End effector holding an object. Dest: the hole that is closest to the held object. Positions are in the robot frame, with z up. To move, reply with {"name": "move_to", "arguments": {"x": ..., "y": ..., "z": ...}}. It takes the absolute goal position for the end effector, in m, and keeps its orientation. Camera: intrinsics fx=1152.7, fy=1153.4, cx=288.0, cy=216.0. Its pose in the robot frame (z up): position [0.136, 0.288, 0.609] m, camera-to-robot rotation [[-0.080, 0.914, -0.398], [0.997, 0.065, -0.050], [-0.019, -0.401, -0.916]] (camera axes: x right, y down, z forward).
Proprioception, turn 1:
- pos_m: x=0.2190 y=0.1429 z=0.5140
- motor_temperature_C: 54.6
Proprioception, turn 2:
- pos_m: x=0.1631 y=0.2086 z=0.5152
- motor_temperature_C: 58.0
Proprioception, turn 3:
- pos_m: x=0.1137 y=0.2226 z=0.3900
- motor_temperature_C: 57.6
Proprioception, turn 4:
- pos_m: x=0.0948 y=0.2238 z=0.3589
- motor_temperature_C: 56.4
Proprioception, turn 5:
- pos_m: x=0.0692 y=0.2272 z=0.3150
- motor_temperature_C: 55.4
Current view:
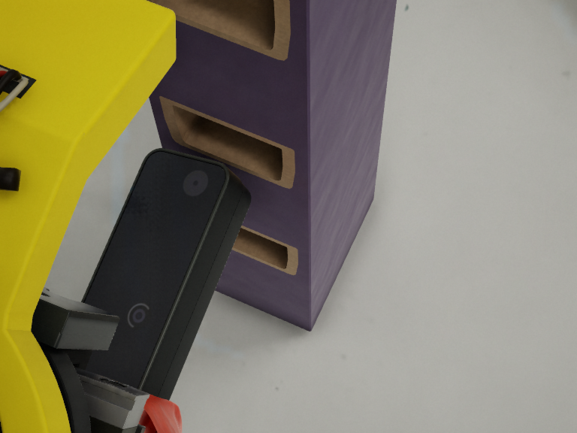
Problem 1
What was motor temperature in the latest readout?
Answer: 55.4 C
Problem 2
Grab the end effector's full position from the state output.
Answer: x=0.0692 y=0.2272 z=0.3150
